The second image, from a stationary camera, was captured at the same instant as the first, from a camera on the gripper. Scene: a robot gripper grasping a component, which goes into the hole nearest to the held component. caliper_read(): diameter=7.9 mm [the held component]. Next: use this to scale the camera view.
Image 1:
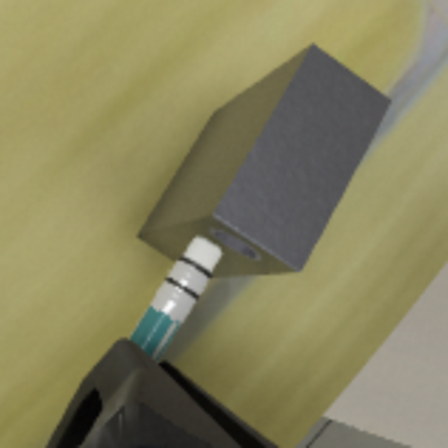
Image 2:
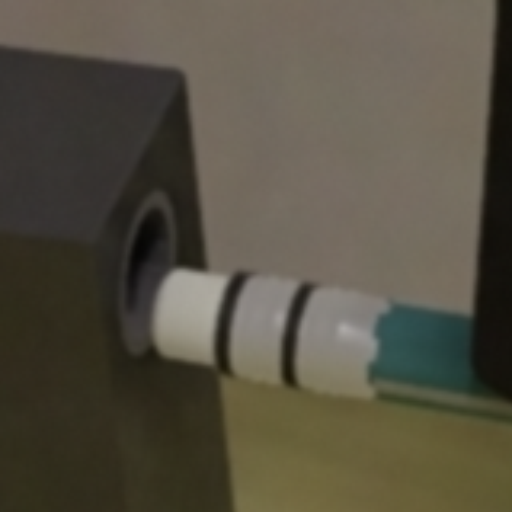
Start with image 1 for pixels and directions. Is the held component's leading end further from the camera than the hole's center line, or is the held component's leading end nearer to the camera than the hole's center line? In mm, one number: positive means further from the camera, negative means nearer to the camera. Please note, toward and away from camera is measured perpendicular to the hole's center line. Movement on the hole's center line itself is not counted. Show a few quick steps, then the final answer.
Image 1: leading end at [209, 243], hole at [235, 244]
Image 2: leading end at [163, 311], hole at [147, 273]
Let g be the gap along the axis, d the offset away from image 1's camera, and s the offset to the right in image 1
s ≈ -4.6 mm
In image 1 it looks 2.5 mm out along the axis: 0.98 g + 0.22 d = 2.5
In image 2 it looks 2.6 mm across the axis (down is positive): 0.59 d - 0.81 s = 2.6
Solving: g = 3.0 mm, d = -1.9 mm
Answer: -1.9

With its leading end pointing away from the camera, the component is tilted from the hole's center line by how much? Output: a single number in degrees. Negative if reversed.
-3
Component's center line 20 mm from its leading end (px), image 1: [158, 326]
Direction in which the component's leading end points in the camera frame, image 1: [0.53, -0.81, 0.26]
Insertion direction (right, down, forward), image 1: [0.52, -0.80, 0.30]
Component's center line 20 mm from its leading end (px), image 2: [421, 356]
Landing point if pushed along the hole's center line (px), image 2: [125, 305]
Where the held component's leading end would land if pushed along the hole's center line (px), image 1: [216, 231]
